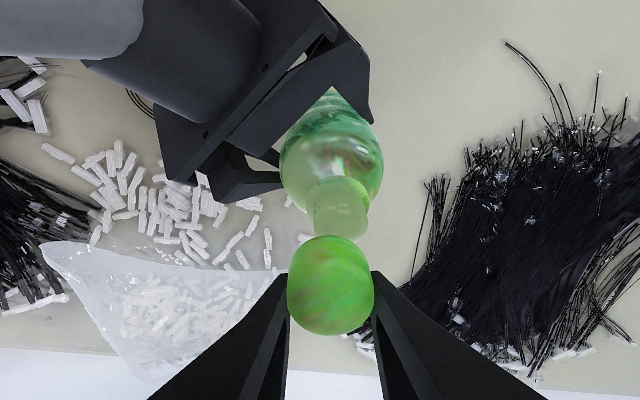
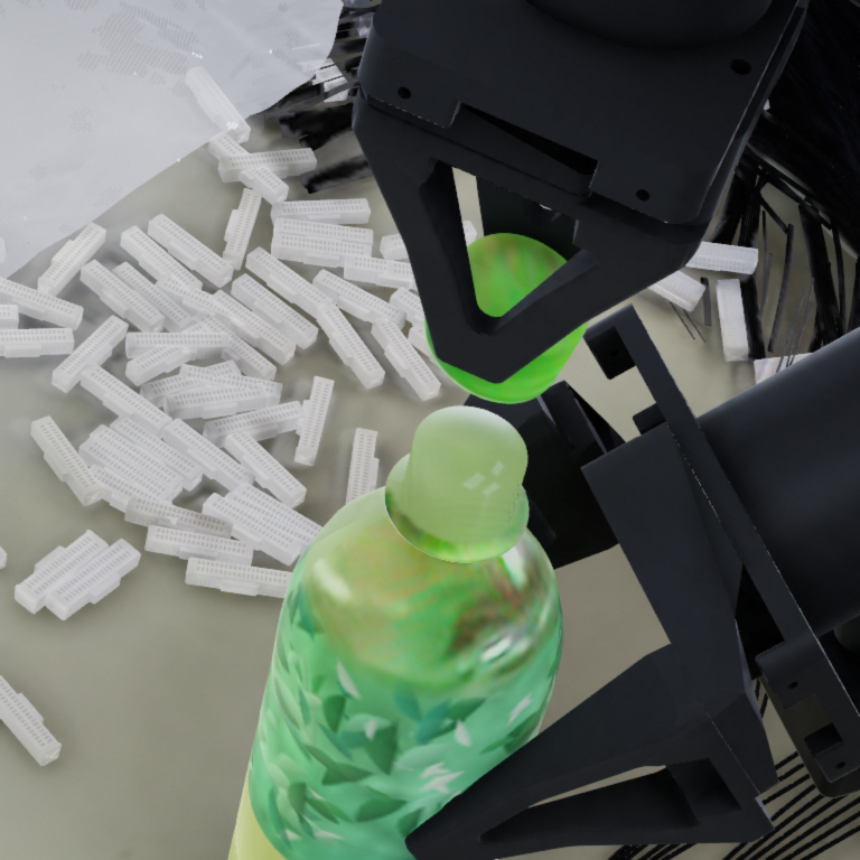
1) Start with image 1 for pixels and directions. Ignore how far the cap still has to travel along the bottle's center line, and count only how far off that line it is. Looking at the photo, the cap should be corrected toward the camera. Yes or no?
Yes
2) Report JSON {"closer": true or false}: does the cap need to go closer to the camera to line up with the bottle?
{"closer": true}
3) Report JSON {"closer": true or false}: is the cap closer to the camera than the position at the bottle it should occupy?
{"closer": false}
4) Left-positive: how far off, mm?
7.0 mm
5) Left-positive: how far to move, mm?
-7.0 mm
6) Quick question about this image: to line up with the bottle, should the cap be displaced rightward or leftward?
It should be displaced rightward.
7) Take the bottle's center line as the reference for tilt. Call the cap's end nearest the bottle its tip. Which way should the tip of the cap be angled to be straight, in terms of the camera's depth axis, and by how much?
Toward the camera, 12.6°
